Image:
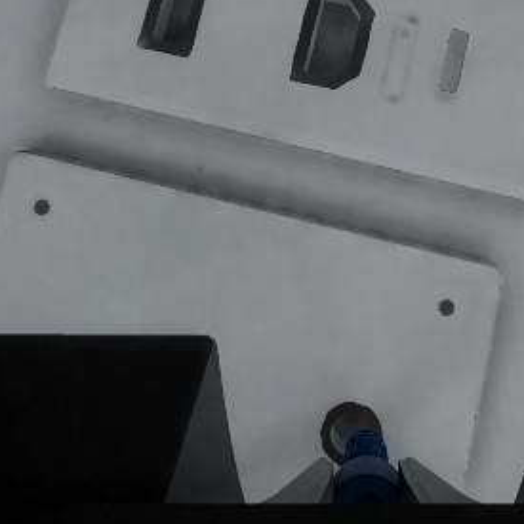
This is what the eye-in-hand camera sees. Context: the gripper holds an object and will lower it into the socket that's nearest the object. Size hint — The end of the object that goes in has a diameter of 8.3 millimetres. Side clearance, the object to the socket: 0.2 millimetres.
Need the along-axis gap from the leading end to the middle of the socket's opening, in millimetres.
9.8 mm
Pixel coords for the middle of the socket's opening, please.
(351, 435)
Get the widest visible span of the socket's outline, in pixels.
46 px
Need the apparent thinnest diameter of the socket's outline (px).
42 px
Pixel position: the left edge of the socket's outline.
(330, 434)
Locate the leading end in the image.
(365, 451)
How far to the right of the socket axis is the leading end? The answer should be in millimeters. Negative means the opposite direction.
3.0
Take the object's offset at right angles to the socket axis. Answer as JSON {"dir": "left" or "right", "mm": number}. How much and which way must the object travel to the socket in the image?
{"dir": "left", "mm": 3.0}
